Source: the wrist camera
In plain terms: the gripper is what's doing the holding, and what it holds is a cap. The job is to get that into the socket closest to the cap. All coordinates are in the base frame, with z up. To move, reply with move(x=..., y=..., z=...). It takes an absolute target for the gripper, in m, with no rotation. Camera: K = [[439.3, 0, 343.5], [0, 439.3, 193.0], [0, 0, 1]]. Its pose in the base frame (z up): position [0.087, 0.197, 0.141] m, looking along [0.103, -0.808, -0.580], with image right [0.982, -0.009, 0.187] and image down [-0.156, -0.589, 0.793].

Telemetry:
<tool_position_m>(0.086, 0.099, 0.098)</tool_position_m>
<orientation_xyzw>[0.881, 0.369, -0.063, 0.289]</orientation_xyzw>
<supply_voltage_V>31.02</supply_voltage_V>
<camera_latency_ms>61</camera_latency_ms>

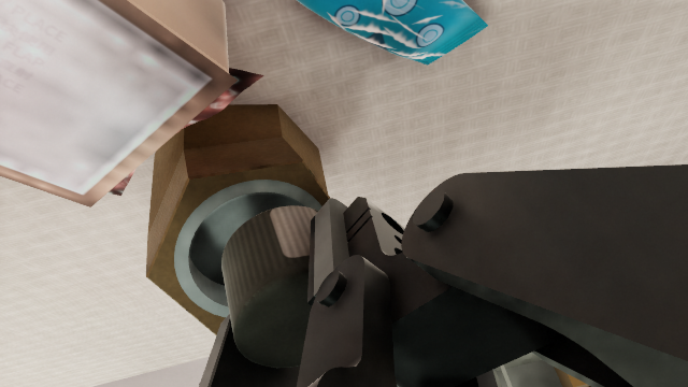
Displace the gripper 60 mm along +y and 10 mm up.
move(x=0.086, y=0.159, z=0.108)

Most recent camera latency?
61 ms

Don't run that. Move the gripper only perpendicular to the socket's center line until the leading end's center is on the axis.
move(x=0.081, y=0.097, z=0.100)
